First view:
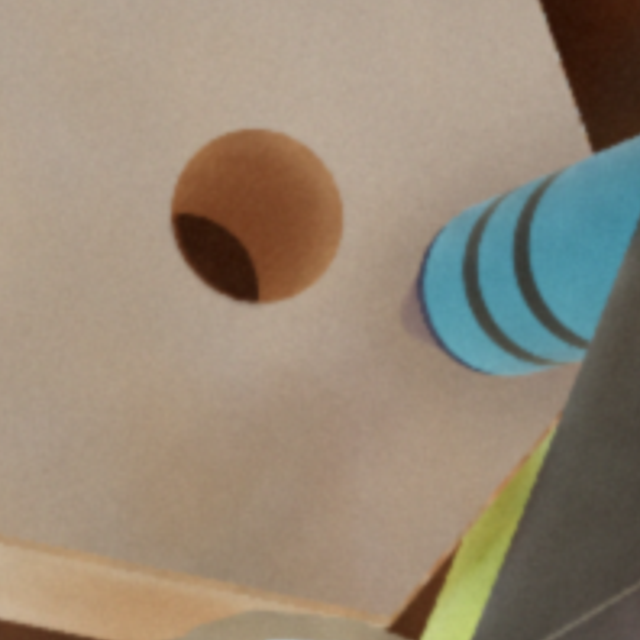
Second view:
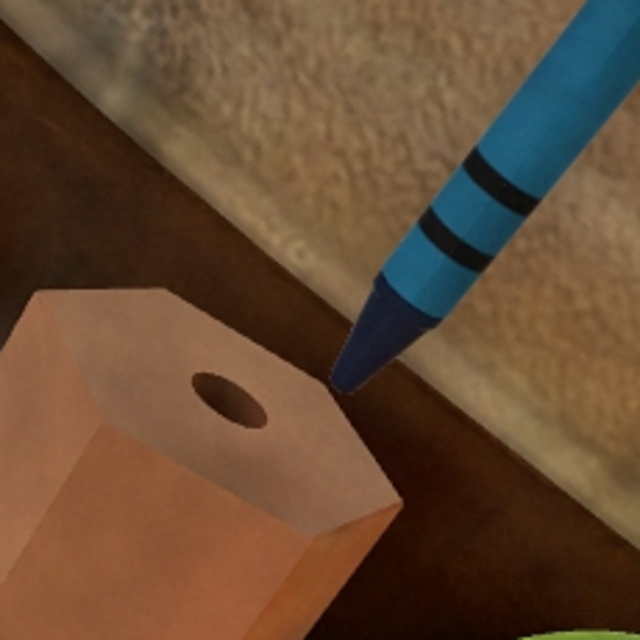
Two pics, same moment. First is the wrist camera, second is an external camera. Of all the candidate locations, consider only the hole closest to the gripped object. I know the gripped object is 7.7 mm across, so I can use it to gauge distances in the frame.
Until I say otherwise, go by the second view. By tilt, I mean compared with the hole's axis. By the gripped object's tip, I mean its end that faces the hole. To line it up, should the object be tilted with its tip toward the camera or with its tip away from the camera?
Tilt it 4° with its tip toward the camera.
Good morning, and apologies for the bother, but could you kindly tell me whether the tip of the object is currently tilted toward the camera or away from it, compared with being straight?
Away
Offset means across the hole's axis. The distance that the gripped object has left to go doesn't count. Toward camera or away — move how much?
4 mm away from the camera.
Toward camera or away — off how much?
4 mm toward the camera.
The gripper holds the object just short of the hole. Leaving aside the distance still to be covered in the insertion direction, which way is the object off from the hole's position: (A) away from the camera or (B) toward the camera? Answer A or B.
B
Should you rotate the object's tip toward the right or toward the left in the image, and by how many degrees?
Toward the right, 3°
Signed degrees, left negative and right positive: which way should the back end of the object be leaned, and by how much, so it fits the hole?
-3°
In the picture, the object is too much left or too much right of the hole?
Too much right
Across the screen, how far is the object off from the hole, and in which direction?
8 mm to the right
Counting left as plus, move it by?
8 mm
